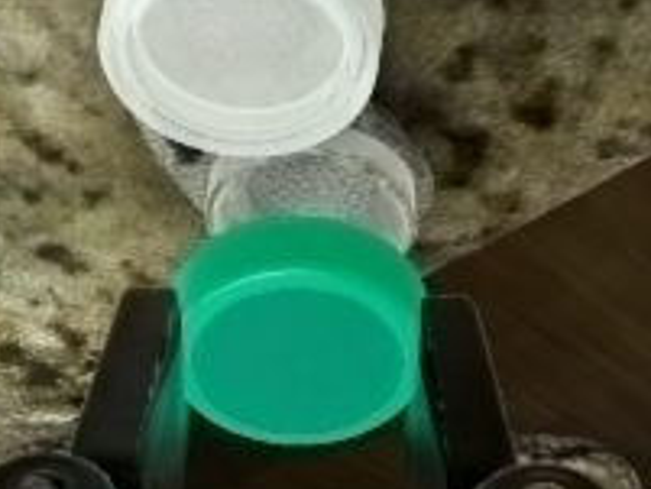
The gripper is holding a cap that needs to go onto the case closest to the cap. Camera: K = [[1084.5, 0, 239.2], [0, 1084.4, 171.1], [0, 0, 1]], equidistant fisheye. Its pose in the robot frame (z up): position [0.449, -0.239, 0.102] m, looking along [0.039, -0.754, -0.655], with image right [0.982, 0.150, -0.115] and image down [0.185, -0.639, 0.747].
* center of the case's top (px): (309, 226)
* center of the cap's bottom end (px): (298, 314)
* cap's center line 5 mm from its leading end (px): (297, 344)
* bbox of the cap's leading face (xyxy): [170, 213, 428, 400]
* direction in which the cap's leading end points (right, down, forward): [0.06, -0.59, 0.80]
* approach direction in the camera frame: [0.11, -0.75, 0.66]
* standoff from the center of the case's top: 0.015 m
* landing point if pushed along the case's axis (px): (308, 217)
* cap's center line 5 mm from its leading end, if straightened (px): (294, 349)
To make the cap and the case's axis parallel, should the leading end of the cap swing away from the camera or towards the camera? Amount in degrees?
towards, 12°
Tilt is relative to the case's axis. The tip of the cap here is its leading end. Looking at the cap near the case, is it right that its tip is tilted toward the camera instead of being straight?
No
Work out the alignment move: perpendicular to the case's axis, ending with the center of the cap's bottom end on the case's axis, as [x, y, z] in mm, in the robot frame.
[0.5, -1.7, 0.0]
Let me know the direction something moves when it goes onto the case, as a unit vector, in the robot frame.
[0.00, 0.00, -1.00]
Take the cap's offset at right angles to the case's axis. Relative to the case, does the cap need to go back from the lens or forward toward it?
Back from the lens, 2 mm.
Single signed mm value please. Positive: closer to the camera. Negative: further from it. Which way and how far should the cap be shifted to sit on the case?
-2
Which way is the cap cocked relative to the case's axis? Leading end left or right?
left
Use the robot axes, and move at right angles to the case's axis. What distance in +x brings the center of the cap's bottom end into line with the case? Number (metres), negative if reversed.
0.000
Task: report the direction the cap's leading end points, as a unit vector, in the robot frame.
[-0.02, -0.22, -0.98]
